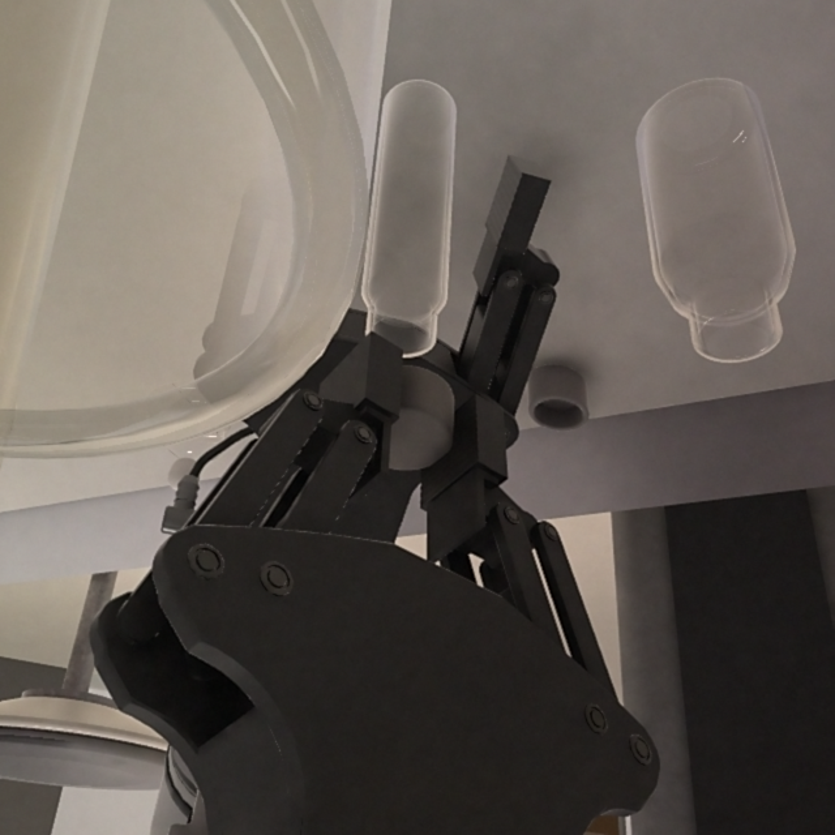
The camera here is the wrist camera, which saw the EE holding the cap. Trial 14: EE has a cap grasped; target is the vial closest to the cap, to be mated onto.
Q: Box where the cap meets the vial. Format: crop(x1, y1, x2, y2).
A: crop(310, 300, 580, 570)
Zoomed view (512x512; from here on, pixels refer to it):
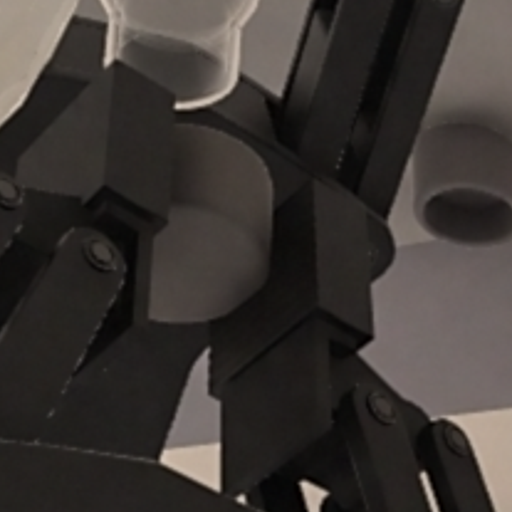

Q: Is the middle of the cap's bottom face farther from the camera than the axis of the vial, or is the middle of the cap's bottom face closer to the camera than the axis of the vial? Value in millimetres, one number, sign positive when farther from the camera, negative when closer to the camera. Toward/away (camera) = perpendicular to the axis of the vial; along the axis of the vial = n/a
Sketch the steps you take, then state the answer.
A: Leading end at (181, 185), vial at (170, 79)
Gap along the axis ≈ 18.1 mm
Pushed straight on, it lands at (191, 55)
Its miss has a component of 25.1 px closer to the camera
Scale that way ≈ 5.02 px/mm
Offset = 25.1 / 5.02 = 5.0 mm
Answer: -5.0

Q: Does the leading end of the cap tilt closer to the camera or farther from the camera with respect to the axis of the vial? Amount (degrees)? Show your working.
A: Leading end at (181, 185)
10 mm back along its center line: (175, 251)
If it were straight, that would be at (175, 262)
The difference has a component of 9.3 px closer to the camera
At about 4.6 px/mm, that's 9.3 / 4.6 = 2.0 mm
Its rear end leans asin(2.0 / 10) = 12° that way, so its leading end points farther from the camera
Answer: farther, 12°

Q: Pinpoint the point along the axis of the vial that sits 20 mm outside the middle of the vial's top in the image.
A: (158, 221)

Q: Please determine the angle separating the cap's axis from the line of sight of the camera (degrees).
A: 46°

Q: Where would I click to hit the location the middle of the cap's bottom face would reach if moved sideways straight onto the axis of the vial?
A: (159, 207)
